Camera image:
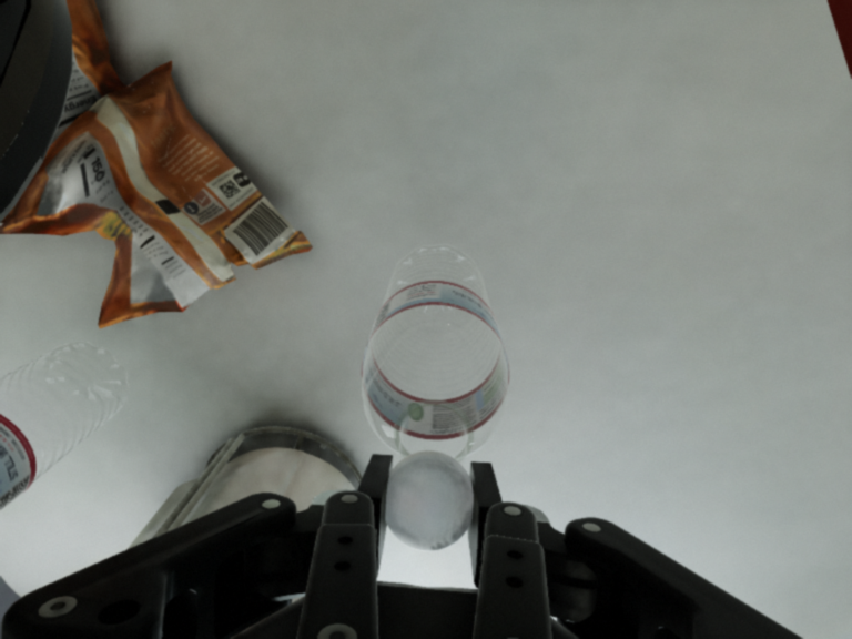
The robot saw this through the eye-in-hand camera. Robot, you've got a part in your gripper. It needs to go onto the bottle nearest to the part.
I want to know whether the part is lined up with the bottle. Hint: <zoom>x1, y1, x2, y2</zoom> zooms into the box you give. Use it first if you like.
<zoom>310, 360, 520, 570</zoom>
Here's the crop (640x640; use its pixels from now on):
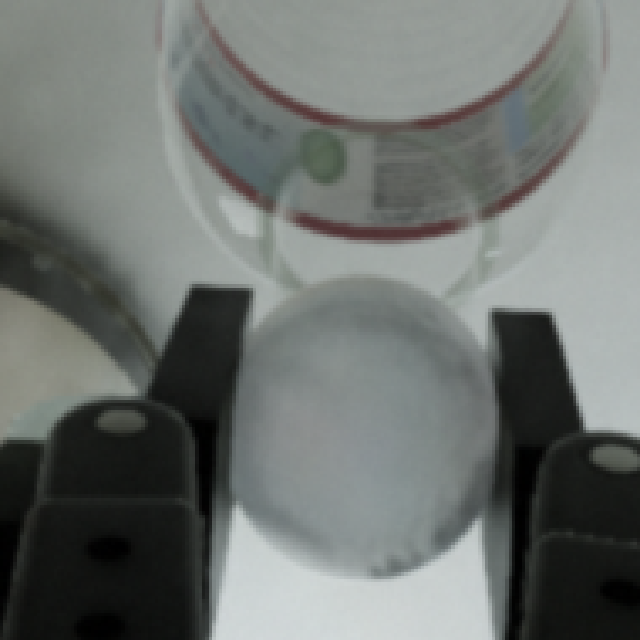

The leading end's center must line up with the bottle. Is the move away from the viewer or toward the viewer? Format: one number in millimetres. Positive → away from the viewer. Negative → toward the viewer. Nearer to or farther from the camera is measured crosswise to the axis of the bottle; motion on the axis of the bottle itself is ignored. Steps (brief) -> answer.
Leading end at (362, 409), bottle at (373, 281)
Gap along the axis ≈ 8.5 mm
Pushed straight on, it lands at (366, 359)
Its miss has a component of 78.3 px away from the viewer
Scale that way ≈ 7.81 px/mm
Offset = 78.3 / 7.81 = 10.0 mm
=> -10.0

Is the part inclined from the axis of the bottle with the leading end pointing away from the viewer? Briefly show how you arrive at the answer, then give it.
If it were straight, the part would be seen about 38° from end-on
It's seen about 18° from end-on
Its tail end leans 38 - 18 = 20° toward the viewer, so its leading end points away from the viewer
=> Yes

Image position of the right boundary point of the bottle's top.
(478, 288)

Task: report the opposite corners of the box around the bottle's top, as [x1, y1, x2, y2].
[271, 188, 478, 369]

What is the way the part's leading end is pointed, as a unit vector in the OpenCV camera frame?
[0.03, 0.01, 1.00]

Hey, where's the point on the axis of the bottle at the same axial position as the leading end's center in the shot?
(370, 328)

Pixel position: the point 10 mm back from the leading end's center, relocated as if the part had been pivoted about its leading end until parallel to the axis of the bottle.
(358, 474)
